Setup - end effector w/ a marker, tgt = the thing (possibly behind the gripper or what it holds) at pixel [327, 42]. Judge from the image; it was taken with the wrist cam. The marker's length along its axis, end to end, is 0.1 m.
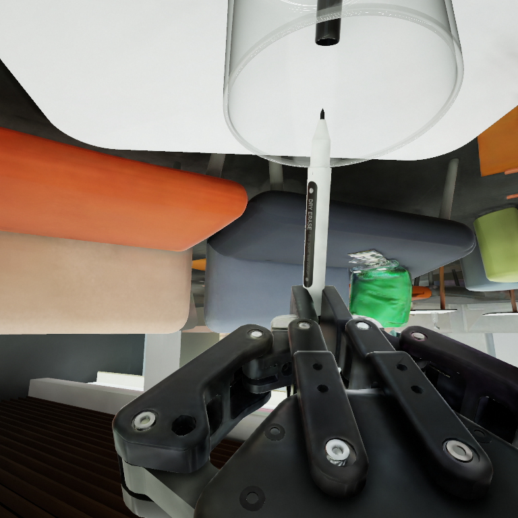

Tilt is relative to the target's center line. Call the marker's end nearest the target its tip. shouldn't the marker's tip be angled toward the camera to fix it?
yes
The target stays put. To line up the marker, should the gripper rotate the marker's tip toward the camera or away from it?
Rotate the tip 5° toward the camera.
